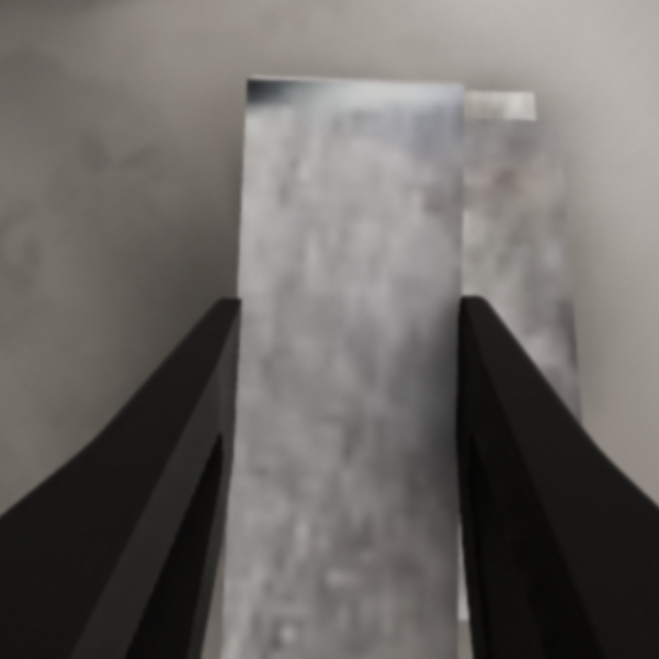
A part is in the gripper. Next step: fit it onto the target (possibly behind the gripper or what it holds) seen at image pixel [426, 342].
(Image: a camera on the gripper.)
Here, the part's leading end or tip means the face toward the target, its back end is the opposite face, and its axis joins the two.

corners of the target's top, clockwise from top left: (282, 110), (561, 118), (599, 622), (256, 623)
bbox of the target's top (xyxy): [256, 110, 599, 623]
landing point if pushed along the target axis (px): (338, 338)

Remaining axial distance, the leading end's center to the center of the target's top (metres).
Hard to tell from nearly end-on: roughly 0.0150 to 0.0310 m. A look from the side would settle it.
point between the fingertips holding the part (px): (348, 337)

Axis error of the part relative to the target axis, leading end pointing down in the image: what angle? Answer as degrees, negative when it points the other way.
-14
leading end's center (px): (348, 357)

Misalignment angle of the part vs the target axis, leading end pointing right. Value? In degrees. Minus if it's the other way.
5

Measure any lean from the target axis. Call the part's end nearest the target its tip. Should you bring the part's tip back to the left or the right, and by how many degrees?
The left, 5°
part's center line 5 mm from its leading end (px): (347, 373)
